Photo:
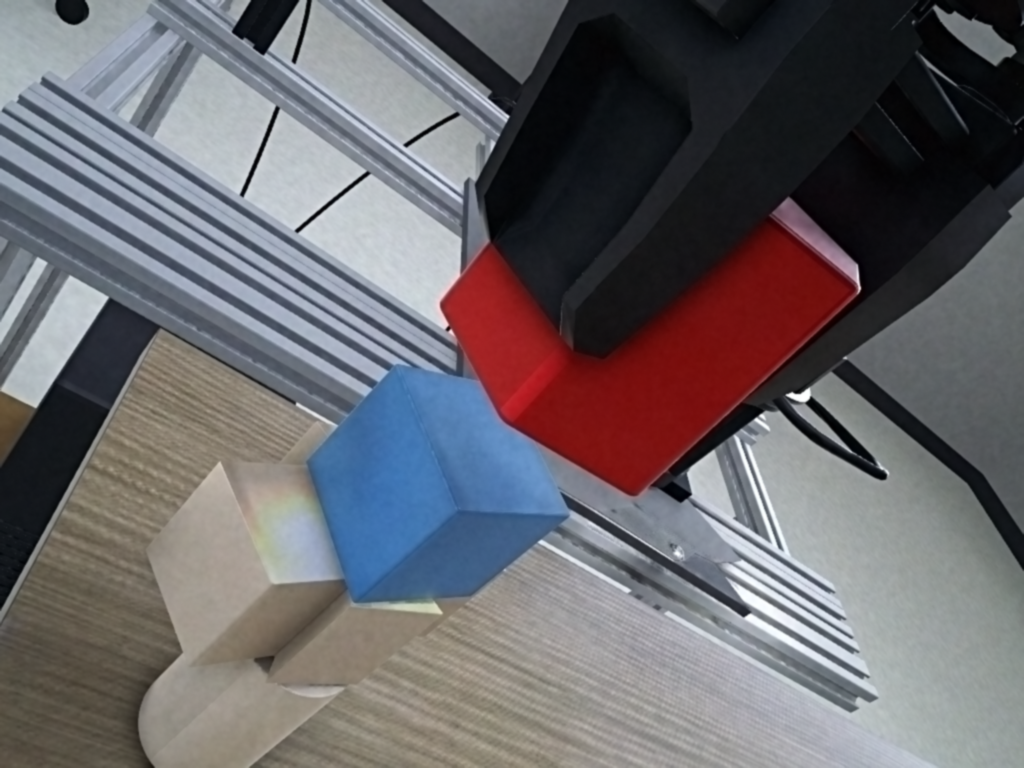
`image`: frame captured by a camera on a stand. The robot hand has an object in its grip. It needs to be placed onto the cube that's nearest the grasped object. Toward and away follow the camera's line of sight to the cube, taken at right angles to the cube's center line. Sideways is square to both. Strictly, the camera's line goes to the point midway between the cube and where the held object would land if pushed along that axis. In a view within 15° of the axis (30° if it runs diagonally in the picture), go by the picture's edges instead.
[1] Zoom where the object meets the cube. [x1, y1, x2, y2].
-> [100, 110, 660, 670]
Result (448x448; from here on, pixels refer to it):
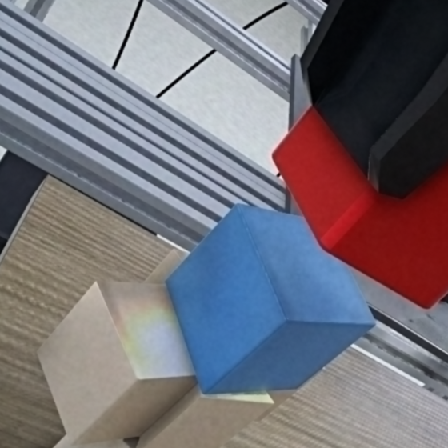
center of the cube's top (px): (309, 264)
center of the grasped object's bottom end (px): (365, 217)
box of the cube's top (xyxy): [235, 200, 379, 325]
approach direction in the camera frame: [-0.64, 0.62, 0.45]
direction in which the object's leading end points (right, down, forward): [-0.61, 0.67, 0.42]
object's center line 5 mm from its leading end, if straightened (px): (383, 201)
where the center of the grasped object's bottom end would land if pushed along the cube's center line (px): (288, 288)
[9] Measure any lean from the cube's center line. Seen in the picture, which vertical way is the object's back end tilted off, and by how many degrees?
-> Up, 4°
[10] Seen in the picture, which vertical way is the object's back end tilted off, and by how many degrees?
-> Up, 4°
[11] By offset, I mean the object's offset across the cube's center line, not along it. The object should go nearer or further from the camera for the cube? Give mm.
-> Further, 12.7 mm.
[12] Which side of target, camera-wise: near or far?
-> Near.
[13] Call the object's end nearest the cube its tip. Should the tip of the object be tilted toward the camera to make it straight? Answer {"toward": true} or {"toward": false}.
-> {"toward": false}
